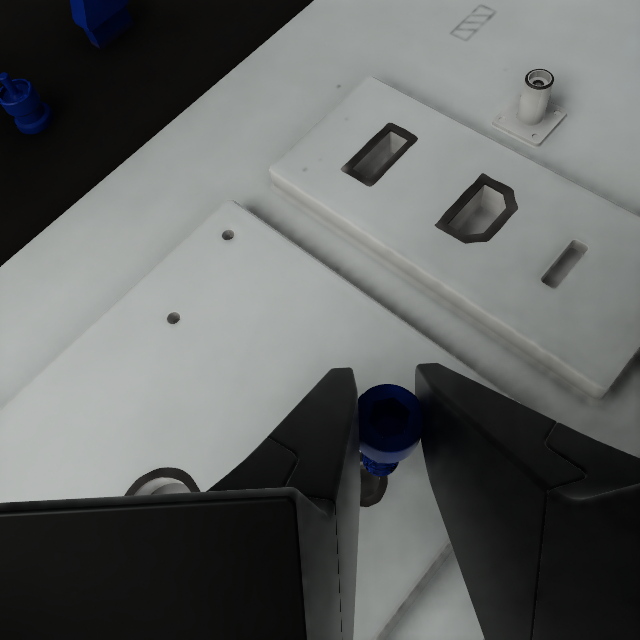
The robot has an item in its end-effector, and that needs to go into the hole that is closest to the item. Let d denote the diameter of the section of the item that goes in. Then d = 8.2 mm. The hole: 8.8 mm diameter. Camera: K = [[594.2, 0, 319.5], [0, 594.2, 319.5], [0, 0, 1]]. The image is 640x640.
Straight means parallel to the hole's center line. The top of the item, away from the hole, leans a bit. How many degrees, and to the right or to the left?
5° to the right
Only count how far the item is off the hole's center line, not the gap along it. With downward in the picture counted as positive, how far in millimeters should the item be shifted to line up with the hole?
+1.9 mm
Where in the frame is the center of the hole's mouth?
[361, 479]
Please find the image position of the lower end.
[380, 457]
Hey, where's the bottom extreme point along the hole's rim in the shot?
[361, 498]
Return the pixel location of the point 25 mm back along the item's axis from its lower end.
[387, 422]
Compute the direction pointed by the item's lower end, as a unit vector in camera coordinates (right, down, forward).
[0.04, 0.46, 0.89]
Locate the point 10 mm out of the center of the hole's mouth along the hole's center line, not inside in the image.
[358, 470]
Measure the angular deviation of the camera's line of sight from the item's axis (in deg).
15 deg
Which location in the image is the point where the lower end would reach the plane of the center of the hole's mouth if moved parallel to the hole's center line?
[382, 470]
